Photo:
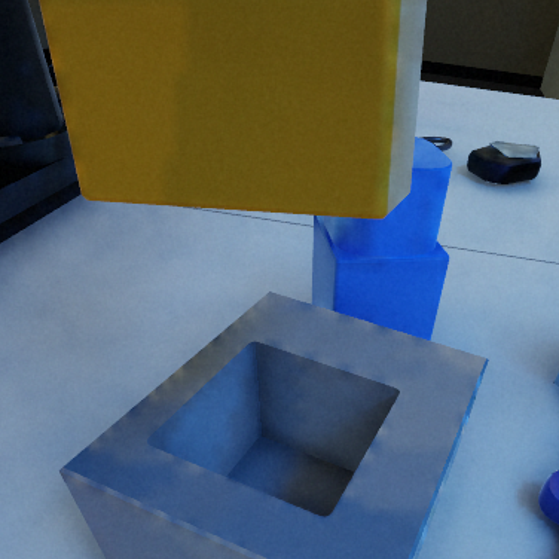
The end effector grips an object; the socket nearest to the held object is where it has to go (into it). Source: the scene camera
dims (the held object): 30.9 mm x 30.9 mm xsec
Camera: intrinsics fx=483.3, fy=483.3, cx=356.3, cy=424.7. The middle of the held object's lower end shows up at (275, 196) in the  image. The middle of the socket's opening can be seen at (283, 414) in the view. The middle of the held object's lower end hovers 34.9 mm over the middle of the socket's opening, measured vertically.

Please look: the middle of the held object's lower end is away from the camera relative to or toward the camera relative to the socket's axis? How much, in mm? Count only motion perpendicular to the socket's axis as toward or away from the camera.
Away, 2 mm
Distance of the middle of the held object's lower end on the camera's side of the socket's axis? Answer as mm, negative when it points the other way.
-2
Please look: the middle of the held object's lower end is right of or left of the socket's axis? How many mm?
0 mm
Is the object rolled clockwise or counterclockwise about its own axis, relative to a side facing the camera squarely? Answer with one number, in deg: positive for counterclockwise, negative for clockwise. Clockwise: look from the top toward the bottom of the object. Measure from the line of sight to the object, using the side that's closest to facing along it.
-18
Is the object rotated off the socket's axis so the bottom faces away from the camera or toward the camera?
Toward
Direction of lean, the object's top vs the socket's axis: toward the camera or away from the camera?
Away
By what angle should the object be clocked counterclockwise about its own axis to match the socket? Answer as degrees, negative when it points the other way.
-12
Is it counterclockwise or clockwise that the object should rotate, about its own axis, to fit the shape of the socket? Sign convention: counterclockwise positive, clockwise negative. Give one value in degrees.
-12
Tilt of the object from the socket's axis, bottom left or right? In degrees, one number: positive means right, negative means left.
+1
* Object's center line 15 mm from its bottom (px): (269, 42)
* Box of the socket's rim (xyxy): [143, 339, 401, 519]
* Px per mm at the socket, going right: 5.9
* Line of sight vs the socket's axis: 47 degrees
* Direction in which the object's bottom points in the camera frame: [-0.04, 0.87, 0.50]
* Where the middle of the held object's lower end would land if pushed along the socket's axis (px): (281, 406)
